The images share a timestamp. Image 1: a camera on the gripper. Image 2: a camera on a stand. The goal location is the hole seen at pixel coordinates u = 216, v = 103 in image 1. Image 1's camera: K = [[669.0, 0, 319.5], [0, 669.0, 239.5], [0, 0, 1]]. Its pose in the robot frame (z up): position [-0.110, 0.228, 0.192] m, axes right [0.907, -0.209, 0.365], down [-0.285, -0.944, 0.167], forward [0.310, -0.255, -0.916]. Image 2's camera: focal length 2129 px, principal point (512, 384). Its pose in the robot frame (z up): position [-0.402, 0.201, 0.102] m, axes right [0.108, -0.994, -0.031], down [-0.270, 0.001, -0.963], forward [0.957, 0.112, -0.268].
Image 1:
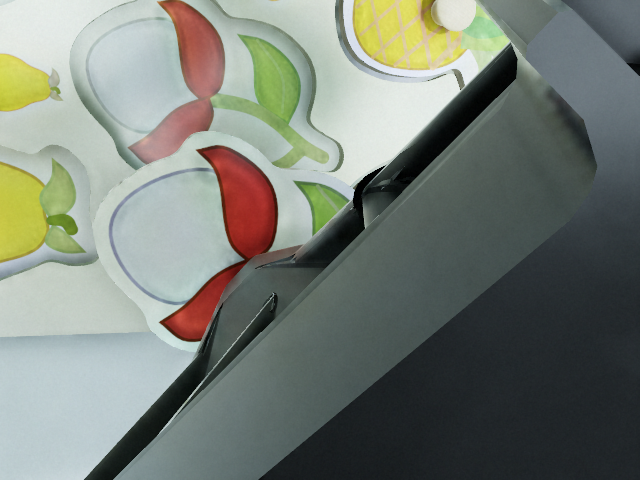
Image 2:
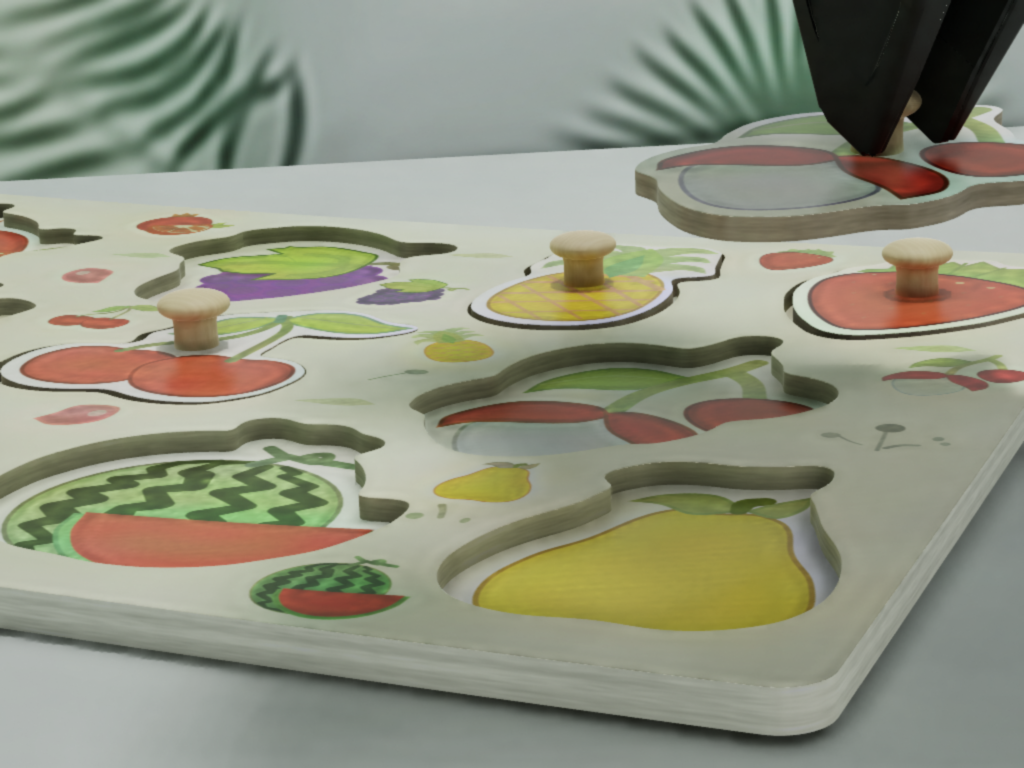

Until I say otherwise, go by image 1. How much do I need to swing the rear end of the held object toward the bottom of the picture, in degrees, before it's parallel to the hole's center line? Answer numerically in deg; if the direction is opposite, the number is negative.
-1.1

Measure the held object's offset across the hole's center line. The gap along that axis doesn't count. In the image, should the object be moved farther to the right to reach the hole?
No

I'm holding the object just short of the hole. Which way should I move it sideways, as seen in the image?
Left.

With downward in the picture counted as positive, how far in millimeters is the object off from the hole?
+37.7 mm

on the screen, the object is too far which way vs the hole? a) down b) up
a
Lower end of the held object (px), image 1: (260, 263)
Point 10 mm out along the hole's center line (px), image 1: (224, 103)
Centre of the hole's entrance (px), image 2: (619, 392)
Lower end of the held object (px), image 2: (853, 178)
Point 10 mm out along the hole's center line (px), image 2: (617, 333)
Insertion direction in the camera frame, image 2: [0.03, 0.96, 0.27]
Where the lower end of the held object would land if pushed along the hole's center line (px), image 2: (850, 405)
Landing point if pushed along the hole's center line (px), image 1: (224, 238)

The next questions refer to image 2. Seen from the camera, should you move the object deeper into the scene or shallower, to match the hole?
Deeper

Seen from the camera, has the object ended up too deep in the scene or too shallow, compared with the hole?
Too shallow
